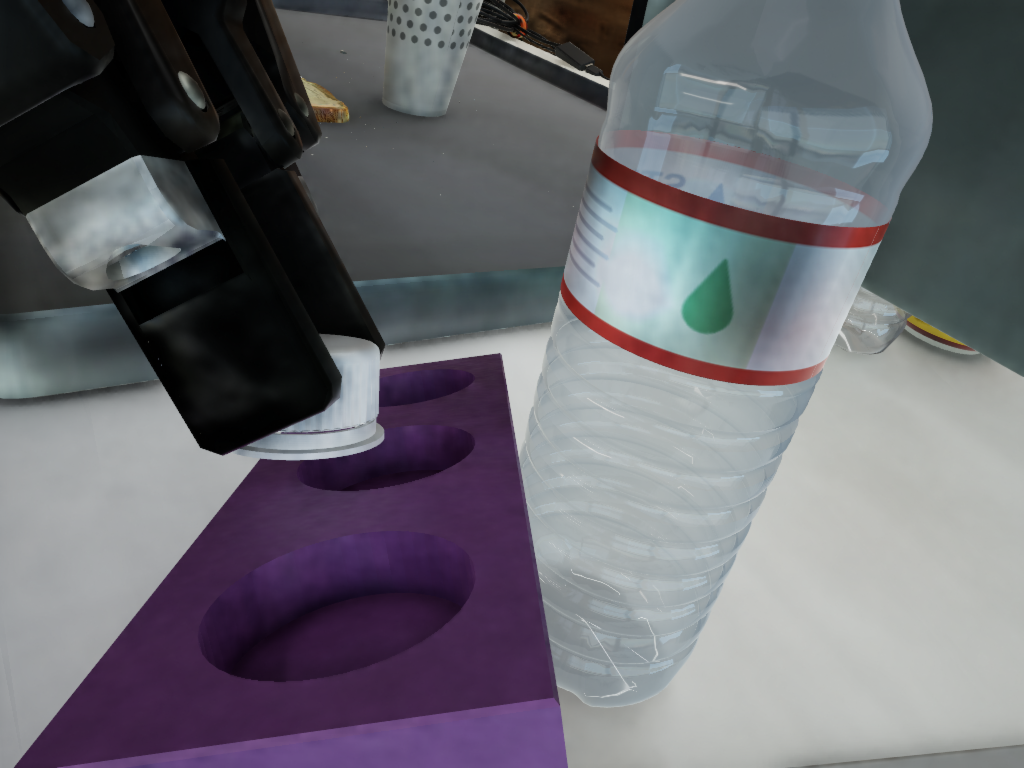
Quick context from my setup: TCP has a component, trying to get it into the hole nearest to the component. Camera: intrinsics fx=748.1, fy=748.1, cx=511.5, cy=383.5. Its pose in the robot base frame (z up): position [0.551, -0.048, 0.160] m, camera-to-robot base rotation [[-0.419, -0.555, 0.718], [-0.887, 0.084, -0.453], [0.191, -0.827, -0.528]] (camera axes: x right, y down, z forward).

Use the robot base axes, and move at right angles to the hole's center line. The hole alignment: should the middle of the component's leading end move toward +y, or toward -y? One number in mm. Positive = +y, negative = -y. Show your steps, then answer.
Move to the right ≈ 13.9 mm, along [-0.14, -0.97, 0.22]
Move away from the viewer ≈ 8.4 mm, along [0.91, -0.21, -0.37]
y: 13.9 × -0.97 + 8.4 × -0.21 = -15.2 mm
So: -15.2
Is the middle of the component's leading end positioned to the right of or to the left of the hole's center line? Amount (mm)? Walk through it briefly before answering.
Leading end at [301, 439], hole at [387, 454]
Gap along the axis ≈ 8.5 mm
Pushed straight in, it lands at [311, 486]
Its miss has a component of 80.1 px to the left
Scale that way ≈ 5.77 px/mm
Offset = 80.1 / 5.77 = 13.9 mm
So: left, 13.9 mm
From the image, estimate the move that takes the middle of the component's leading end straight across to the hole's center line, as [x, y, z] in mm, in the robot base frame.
[5.7, -15.2, -0.1]
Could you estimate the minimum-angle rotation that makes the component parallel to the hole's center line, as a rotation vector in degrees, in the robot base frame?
[-10, 1, 4]
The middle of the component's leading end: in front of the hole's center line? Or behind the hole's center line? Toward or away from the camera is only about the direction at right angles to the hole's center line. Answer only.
in front
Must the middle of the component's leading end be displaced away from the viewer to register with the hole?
yes
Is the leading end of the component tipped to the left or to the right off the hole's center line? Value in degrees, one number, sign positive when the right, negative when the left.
-11
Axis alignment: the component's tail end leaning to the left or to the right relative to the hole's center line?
right
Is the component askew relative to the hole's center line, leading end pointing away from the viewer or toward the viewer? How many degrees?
toward, 1 degree
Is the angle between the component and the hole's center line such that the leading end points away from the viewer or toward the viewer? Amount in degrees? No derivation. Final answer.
toward, 1 degree
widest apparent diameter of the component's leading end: 169 px
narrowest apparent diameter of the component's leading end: 44 px
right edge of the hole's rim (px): [473, 436]
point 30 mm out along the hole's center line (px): [358, 294]
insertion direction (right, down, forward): [0.12, 0.96, 0.25]
